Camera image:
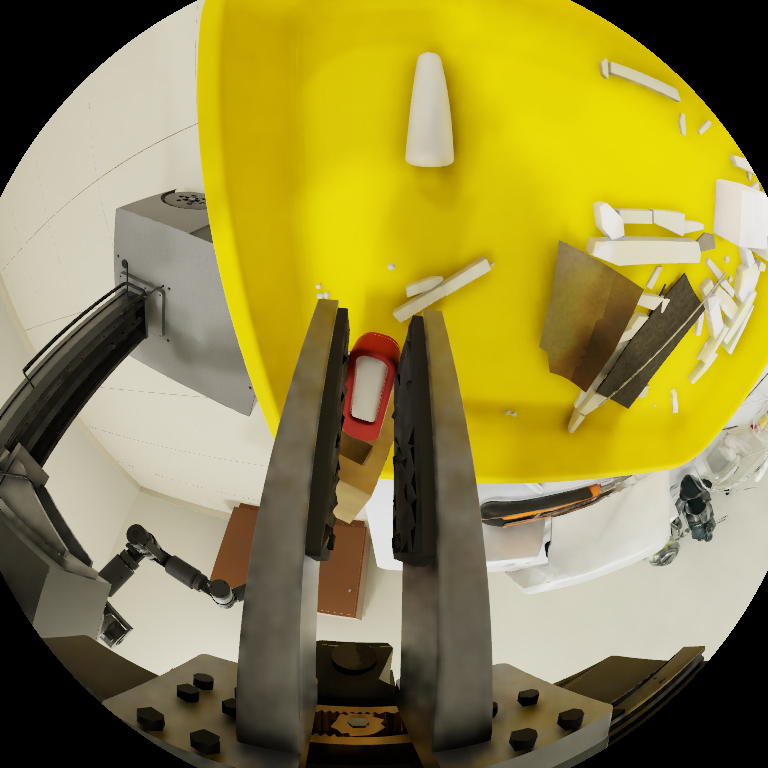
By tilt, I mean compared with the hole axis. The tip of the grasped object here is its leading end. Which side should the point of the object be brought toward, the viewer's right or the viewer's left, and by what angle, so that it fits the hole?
The viewer's left, 9°
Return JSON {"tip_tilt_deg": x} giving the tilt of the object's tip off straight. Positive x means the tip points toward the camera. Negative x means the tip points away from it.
{"tip_tilt_deg": -8}
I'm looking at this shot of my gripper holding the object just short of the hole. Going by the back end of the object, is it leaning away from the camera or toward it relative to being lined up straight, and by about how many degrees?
Toward the camera, 8°
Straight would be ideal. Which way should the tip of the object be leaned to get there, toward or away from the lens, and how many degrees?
Toward the lens, 8°
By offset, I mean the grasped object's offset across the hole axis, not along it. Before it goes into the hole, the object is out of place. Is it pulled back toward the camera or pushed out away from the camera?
Pulled back
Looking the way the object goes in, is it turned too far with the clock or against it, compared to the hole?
Against it
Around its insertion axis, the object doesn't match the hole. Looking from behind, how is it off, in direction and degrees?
Counter-clockwise by 6°
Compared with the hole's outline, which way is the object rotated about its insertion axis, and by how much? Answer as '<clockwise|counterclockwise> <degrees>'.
counterclockwise 6
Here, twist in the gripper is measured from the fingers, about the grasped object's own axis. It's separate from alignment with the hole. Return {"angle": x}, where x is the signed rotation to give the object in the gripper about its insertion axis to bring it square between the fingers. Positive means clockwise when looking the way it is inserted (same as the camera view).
{"angle": -14}
